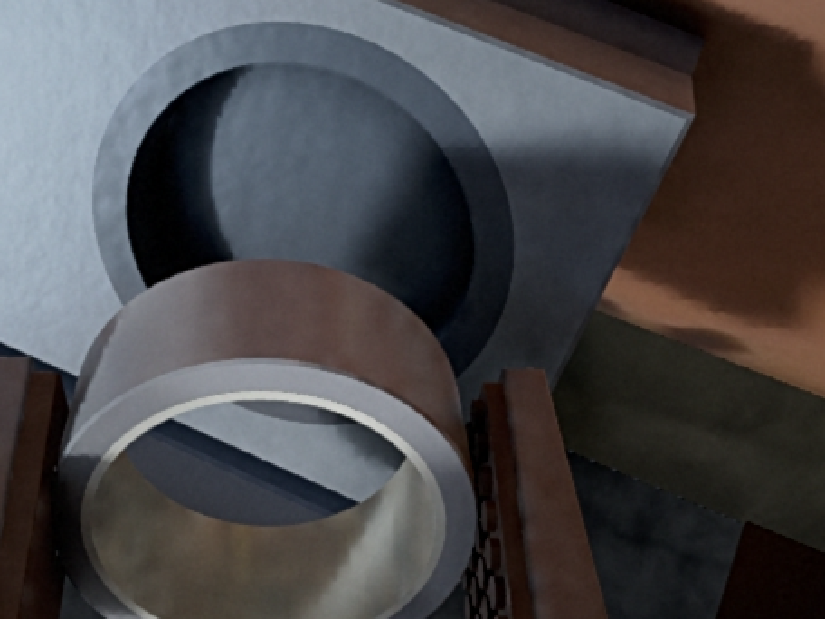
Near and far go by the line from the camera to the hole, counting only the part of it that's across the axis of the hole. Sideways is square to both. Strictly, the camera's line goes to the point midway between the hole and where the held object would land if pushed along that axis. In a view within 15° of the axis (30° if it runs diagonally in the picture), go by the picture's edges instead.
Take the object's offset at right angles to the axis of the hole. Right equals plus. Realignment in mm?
-9.0 mm

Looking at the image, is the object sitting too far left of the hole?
No

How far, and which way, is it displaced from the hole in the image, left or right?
9.0 mm right

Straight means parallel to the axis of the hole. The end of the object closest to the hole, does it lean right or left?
It leans left.

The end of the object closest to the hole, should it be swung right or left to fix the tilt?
It should be swung right.

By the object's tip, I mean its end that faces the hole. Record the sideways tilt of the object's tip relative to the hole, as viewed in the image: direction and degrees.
Left, 18°

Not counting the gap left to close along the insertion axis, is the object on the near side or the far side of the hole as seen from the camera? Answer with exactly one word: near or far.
far

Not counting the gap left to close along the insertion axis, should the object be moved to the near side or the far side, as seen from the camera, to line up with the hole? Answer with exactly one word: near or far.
near

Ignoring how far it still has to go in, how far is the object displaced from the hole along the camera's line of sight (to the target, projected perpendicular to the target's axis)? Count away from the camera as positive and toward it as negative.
+12.2 mm
